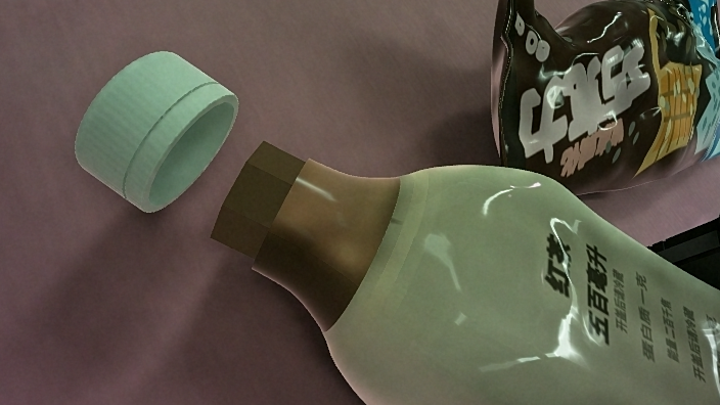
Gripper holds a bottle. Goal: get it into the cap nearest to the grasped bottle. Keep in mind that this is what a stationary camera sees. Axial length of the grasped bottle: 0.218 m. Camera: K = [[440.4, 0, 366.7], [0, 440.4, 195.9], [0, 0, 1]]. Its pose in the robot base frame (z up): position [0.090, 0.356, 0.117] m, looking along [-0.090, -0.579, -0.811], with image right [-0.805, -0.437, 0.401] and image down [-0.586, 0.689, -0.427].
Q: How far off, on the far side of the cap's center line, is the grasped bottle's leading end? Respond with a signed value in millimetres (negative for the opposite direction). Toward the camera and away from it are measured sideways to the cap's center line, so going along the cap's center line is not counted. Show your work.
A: Leading end at (239, 190), cap at (194, 154)
Gap along the axis ≈ 11.5 mm
Pushed straight in, it lands at (196, 161)
Its miss has a component of 5.9 px further from the camera
Scale that way ≈ 1.3 px/mm
Offset = 5.9 / 1.3 = 4.5 mm
=> 4.5
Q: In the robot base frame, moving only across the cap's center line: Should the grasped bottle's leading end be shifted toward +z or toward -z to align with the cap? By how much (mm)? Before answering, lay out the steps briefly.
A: Move toward the bottom of the picture ≈ -0.9 mm, along [-0.01, 0.89, -0.45]
Move further from the camera ≈ -4.5 mm, along [-0.01, -0.45, -0.89]
z: -0.9 × -0.45 + -4.5 × -0.89 = 4.4 mm
=> 4.4 mm +z
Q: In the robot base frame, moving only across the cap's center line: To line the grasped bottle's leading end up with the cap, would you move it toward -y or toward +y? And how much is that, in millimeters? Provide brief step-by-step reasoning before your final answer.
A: Move toward the bottom of the picture ≈ -0.9 mm, along [-0.01, 0.89, -0.45]
Move further from the camera ≈ -4.5 mm, along [-0.01, -0.45, -0.89]
y: -0.9 × 0.89 + -4.5 × -0.45 = 1.2 mm
=> 1.2 mm +y
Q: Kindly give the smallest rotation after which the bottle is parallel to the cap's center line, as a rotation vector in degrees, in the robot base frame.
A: [0, -3, -8]
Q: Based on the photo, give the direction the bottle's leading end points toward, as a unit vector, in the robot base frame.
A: [0.99, 0.14, -0.07]
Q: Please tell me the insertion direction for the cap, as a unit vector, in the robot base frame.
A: [1.00, 0.00, -0.01]
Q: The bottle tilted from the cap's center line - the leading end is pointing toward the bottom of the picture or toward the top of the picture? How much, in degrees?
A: 9° down
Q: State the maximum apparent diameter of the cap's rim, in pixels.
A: 128
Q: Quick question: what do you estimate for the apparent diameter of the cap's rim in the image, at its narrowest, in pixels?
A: 37
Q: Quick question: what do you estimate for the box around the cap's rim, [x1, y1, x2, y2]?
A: [149, 102, 233, 205]
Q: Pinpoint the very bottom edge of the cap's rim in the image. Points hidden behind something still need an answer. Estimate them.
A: (153, 206)
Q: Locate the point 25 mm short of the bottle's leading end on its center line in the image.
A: (337, 239)
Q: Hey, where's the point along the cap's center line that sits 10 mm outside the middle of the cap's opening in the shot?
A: (233, 181)
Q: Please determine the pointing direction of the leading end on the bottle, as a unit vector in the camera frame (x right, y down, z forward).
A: [-0.88, -0.45, -0.11]
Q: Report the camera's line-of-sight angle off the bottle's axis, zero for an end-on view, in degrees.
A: 82
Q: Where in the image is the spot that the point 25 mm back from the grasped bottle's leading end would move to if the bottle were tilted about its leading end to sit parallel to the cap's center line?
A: (329, 253)
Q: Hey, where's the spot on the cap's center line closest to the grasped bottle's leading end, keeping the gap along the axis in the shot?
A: (239, 185)
